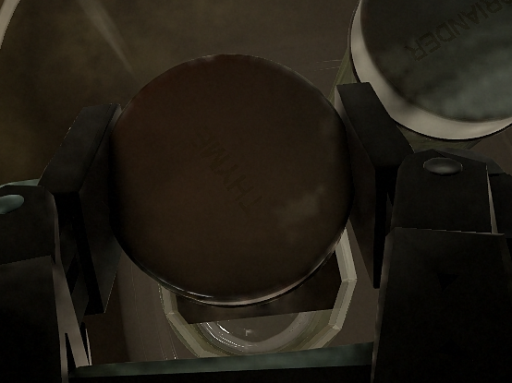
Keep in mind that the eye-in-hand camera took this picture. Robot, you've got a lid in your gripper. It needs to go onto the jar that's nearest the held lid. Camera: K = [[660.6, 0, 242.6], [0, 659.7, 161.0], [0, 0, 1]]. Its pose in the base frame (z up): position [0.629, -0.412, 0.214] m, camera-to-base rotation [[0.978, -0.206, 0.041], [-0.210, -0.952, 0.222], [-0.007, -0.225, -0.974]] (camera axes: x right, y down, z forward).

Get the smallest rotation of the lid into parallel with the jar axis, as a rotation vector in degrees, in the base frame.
[1, 2, 0]
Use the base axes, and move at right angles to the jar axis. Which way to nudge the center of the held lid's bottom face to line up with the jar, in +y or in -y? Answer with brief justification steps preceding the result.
Move right ≈ 4.6 mm, along [0.98, -0.21, 0.00]
Move down in the image ≈ 15.4 mm, along [-0.21, -0.98, 0.00]
y: 4.6 × -0.21 + 15.4 × -0.98 = -16.1 mm
=> -y
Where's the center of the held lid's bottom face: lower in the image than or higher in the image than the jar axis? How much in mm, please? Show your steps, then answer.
Bottom at [232, 188], jar at [256, 271]
Gap along the axis ≈ 3.4 mm
Pushed straight on, it lands at [232, 191]
Its miss has a component of 79.9 px up in the image
Scale that way ≈ 5.18 px/mm
Offset = 79.9 / 5.18 = 15.4 mm
=> 15.4 mm higher
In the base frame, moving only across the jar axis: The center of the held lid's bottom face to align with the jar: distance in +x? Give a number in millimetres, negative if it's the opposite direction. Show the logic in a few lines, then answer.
Move right ≈ 4.6 mm, along [0.98, -0.21, 0.00]
Move down in the image ≈ 15.4 mm, along [-0.21, -0.98, 0.00]
x: 4.6 × 0.98 + 15.4 × -0.21 = 1.3 mm
=> 1.3
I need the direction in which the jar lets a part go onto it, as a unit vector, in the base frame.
[0.00, 0.00, -1.00]
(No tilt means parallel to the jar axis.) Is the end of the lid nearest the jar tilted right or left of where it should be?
right
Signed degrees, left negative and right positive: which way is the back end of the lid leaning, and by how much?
-2°
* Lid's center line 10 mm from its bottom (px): [228, 176]
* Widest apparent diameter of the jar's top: 200 px
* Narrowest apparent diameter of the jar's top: 194 px
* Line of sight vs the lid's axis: 12 degrees
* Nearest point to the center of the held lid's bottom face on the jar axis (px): [257, 270]
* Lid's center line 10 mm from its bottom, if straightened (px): [230, 177]
